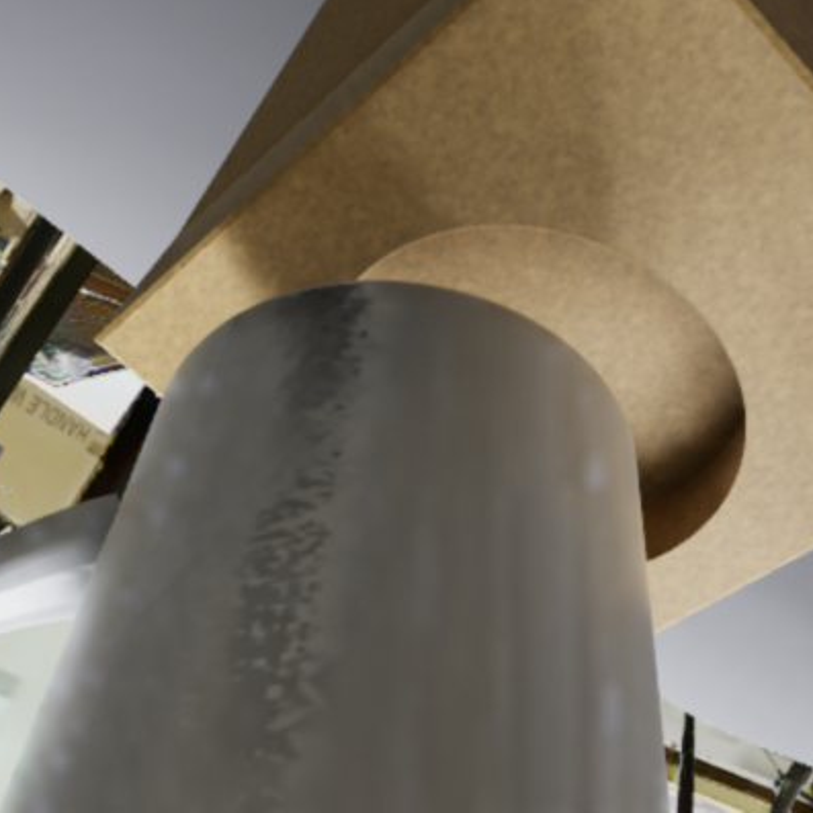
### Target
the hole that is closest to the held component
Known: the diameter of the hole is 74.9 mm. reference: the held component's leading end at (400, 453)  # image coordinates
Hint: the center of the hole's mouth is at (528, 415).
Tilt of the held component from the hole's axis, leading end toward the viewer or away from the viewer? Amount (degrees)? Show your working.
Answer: If it were straight, the held component would be seen about 42° from end-on
It's seen about 47° from end-on
Its tail end leans 47 - 42 = 5° away from the viewer, so its leading end points toward the viewer
Answer: 5 degrees toward
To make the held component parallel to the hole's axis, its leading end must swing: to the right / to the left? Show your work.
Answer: Leading end at (400, 453)
50 mm back along its center line: (361, 737)
If it were straight, that would be at (290, 698)
The difference has a component of 79.3 px to the right
At about 7.91 px/mm, that's 79.3 / 7.91 = 10.0 mm
Its tail end leans asin(10.0 / 50) = 12° that way, so its leading end points to the left
Answer: Right
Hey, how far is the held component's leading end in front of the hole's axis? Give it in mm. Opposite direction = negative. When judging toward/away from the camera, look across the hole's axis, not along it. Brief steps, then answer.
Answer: Leading end at (400, 453), hole at (528, 415)
Gap along the axis ≈ 28.3 mm
Pushed straight in, it lands at (445, 350)
Its miss has a component of 30.3 px toward the viewer
Scale that way ≈ 4.61 px/mm
Offset = 30.3 / 4.61 = 6.6 mm
Answer: 6.6
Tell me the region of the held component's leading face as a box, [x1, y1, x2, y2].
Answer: [165, 275, 630, 596]
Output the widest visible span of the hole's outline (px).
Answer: 435
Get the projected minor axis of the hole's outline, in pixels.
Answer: 340
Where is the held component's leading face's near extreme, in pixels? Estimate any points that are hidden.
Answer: (463, 285)
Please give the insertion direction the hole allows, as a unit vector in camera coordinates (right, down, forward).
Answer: [0.18, -0.57, 0.80]
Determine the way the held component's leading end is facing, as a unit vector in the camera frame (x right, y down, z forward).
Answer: [0.01, -0.69, 0.73]
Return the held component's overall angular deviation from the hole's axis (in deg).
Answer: 12
